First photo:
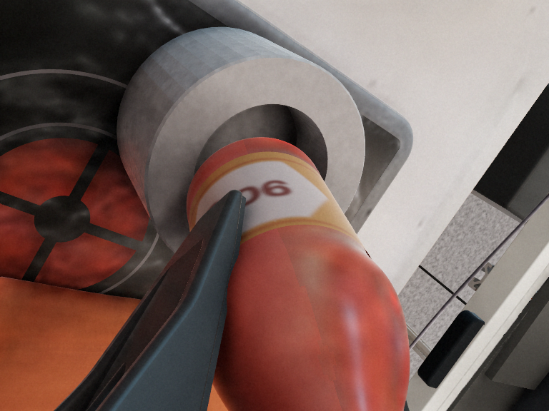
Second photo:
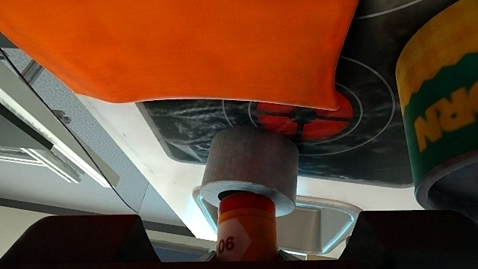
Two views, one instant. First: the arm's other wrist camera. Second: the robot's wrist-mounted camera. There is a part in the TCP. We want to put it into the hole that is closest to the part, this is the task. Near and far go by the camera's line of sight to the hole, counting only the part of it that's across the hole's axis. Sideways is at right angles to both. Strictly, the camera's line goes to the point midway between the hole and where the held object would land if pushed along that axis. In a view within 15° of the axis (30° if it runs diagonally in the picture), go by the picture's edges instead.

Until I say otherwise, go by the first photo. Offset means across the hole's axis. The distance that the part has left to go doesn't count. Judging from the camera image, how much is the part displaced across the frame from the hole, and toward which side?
5.7 mm toward the left
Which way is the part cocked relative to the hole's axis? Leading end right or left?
right
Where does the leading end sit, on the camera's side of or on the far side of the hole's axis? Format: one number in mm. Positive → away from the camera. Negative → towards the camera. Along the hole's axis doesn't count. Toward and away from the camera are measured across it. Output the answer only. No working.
+0.8
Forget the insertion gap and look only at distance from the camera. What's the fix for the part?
Move it toward the camera.
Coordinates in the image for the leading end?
(254, 198)
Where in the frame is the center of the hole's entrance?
(263, 174)
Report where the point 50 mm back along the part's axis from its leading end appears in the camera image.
(301, 328)
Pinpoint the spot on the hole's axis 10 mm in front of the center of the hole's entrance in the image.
(279, 190)
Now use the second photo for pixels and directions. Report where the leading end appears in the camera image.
(246, 204)
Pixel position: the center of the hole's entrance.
(246, 201)
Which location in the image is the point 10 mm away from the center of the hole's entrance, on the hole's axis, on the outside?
(244, 217)
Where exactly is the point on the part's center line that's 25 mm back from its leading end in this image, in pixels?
(247, 246)
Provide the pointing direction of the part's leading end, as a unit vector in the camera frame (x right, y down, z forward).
[0.00, -0.76, 0.65]
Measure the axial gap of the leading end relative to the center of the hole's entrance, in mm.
3.7 mm
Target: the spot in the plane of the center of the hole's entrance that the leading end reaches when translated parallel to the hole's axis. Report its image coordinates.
(247, 198)
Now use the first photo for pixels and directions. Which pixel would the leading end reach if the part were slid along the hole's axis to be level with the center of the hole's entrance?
(249, 192)
